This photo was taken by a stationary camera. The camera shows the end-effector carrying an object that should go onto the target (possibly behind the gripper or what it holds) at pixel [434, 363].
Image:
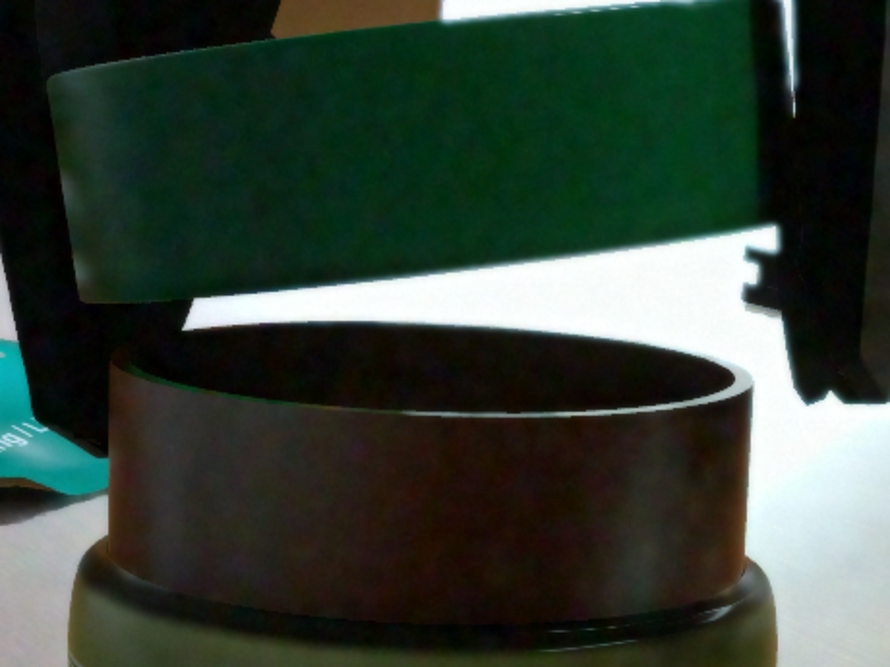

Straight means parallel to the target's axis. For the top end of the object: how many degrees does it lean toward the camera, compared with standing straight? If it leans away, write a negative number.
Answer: -4°
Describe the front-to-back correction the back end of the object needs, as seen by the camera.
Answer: Leaning toward the camera
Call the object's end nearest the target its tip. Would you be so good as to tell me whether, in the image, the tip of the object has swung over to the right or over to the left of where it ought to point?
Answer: It has swung 9° over to the right.
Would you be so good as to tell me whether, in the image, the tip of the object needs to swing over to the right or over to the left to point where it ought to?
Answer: It needs to swing 9° over to the left.
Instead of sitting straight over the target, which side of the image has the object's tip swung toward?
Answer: Right
